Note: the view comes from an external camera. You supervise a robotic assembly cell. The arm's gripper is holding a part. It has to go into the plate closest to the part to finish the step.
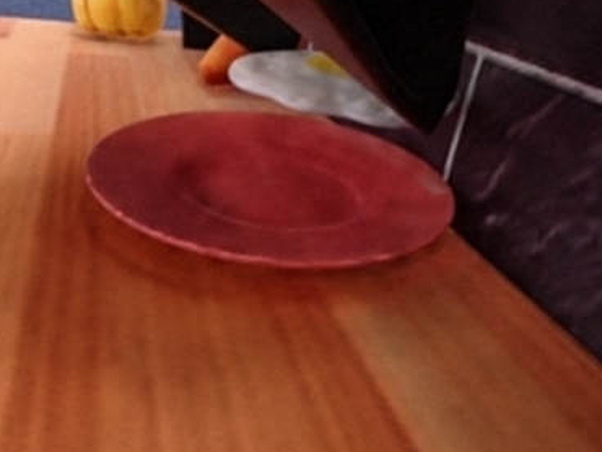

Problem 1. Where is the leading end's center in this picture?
(345, 94)
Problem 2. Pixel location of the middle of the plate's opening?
(278, 168)
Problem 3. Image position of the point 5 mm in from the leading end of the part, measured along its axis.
(348, 75)
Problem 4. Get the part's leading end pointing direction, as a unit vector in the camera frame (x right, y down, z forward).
[-0.12, 0.83, 0.54]
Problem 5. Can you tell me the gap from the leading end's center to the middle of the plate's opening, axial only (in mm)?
19.4 mm
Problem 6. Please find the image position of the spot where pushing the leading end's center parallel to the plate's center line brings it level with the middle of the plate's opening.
(334, 162)
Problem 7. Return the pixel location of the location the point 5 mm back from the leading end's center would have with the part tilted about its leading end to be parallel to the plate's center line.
(348, 75)
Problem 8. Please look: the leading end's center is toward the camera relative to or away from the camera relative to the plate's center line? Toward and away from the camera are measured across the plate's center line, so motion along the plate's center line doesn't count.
Away
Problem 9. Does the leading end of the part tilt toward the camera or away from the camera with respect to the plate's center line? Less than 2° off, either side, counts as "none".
none
